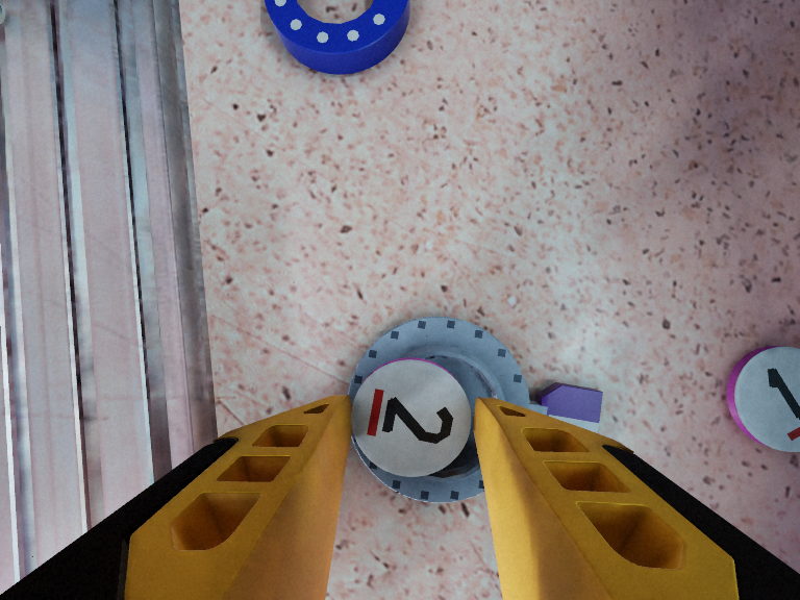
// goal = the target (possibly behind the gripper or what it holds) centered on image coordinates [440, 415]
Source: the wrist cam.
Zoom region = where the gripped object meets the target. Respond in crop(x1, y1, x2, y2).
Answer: crop(240, 250, 590, 600)
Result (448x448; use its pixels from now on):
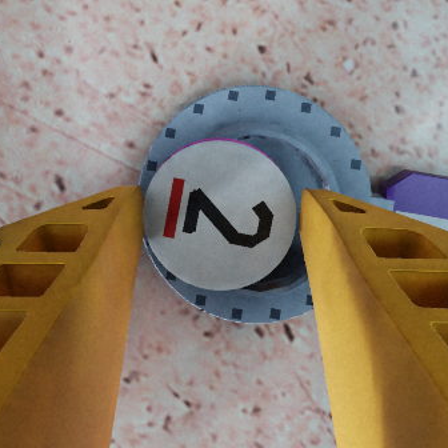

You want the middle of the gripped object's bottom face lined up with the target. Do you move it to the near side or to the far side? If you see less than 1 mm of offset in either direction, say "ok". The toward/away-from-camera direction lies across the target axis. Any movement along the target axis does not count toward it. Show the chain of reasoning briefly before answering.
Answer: Leading end at (219, 210), target at (256, 212)
Gap along the axis ≈ 5.1 mm
Pushed straight on, it lands at (218, 203)
Its miss has a component of 15.1 px to the near side
Scale that way ≈ 3.6 px/mm
Offset = 15.1 / 3.6 = 4.2 mm
=> Far side

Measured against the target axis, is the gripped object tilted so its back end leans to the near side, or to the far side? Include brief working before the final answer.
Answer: Leading end at (219, 210)
10 mm back along its center line: (219, 230)
If it were straight, that would be at (219, 225)
The difference has a component of 4.2 px to the far side
At about 4.25 px/mm, that's 4.2 / 4.25 = 1.0 mm
Its back end leans asin(1.0 / 10) = 6° that way, so its leading end points to the near side
=> Far side

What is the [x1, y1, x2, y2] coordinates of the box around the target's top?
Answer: [173, 128, 340, 297]

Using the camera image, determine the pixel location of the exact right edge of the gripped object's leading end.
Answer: (292, 197)

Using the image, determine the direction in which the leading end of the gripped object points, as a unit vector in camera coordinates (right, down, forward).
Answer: [0.03, -0.05, 1.00]
